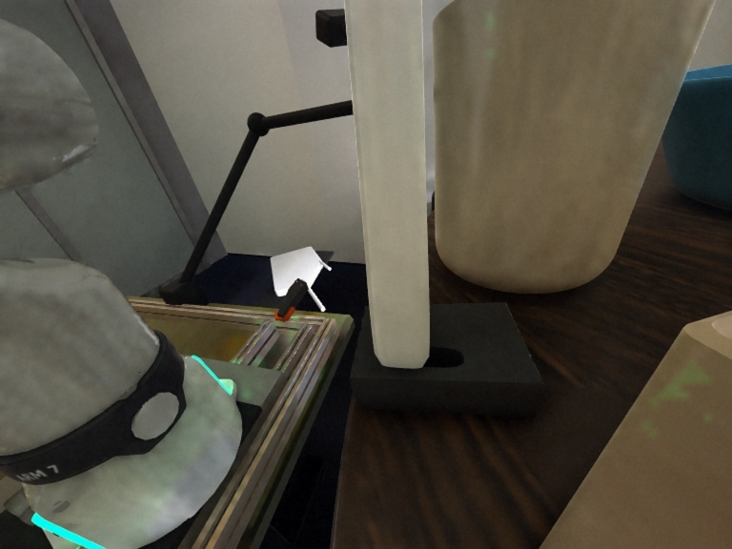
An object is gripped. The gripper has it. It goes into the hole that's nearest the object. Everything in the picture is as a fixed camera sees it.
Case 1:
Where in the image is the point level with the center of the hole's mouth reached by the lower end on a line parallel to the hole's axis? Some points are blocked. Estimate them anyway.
(402,367)
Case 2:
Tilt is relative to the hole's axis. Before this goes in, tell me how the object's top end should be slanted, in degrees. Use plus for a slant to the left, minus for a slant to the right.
+2°
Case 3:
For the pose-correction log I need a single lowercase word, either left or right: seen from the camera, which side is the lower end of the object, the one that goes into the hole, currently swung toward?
left
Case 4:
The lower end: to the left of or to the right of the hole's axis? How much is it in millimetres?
left, 8 mm
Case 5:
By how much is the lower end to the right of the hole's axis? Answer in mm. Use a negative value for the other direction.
-8
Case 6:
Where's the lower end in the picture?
(401,364)
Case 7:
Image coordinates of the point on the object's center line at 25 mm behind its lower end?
(398,297)
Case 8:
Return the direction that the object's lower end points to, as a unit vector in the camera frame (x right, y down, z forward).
[0.11, 0.81, 0.57]
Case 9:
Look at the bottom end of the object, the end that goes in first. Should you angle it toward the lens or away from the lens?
toward
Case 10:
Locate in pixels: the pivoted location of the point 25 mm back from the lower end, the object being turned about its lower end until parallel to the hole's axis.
(393,294)
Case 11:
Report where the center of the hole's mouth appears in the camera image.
(428,356)
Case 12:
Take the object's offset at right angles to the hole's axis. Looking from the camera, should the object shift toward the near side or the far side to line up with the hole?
Far side
